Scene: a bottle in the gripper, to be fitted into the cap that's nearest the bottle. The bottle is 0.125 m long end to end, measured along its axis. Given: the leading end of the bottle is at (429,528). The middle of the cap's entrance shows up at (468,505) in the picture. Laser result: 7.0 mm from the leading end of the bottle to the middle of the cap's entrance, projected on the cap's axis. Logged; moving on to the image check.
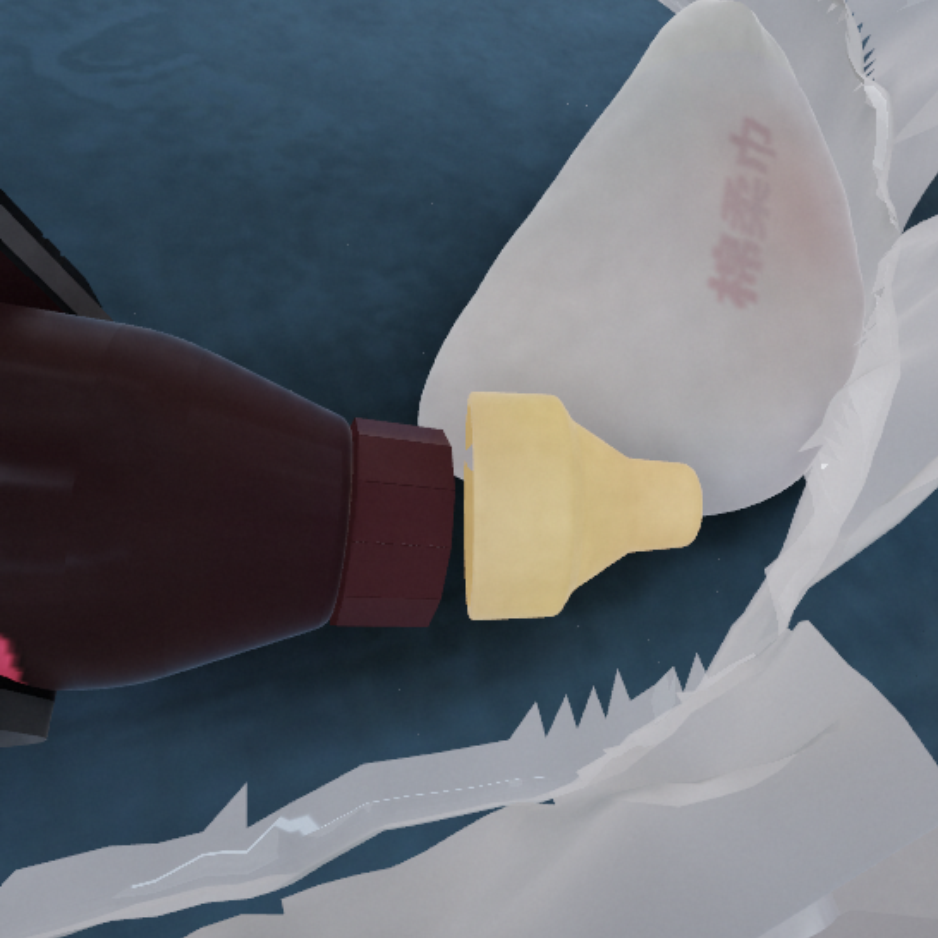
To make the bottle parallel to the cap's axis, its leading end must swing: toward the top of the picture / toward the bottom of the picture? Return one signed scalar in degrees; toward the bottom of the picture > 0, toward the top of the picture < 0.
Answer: -5
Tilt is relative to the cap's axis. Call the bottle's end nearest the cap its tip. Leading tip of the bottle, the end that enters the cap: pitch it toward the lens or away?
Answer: Toward the lens
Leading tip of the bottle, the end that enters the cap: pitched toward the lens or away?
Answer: Away
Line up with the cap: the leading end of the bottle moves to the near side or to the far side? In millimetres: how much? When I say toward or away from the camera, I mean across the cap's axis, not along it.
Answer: Hard to tell from this view: probably between 25.0 mm to the near side and 3.0 mm to the far side. I'd look again from closer, or from another side.
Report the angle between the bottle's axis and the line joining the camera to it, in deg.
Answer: 79
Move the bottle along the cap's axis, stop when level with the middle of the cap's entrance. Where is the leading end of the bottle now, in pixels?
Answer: (468,528)
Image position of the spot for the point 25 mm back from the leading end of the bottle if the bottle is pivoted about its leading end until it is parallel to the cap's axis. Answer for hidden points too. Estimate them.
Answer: (282,530)
